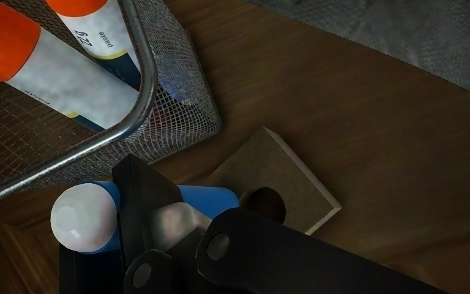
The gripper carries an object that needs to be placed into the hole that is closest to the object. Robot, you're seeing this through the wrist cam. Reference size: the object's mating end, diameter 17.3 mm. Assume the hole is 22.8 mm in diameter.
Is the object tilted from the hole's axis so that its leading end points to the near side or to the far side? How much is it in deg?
0 degrees
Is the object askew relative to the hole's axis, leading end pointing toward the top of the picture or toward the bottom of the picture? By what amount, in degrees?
Up, 1 degree
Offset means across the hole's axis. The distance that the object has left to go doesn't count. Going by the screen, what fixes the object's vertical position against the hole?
Bring it lower
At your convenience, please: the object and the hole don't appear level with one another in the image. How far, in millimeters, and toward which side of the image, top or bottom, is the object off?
Toward the top, 3.0 mm
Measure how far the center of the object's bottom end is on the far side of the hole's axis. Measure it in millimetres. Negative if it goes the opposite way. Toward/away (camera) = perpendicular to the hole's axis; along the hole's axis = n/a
16.6
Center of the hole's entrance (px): (260, 211)
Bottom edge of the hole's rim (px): (261, 237)
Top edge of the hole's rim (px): (258, 185)
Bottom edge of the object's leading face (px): (222, 226)
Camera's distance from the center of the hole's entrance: 21.0 cm
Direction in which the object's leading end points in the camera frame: [0.32, 0.09, 0.94]
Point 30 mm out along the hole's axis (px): (238, 213)
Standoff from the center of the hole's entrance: 4.1 mm
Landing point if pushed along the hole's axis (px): (224, 206)
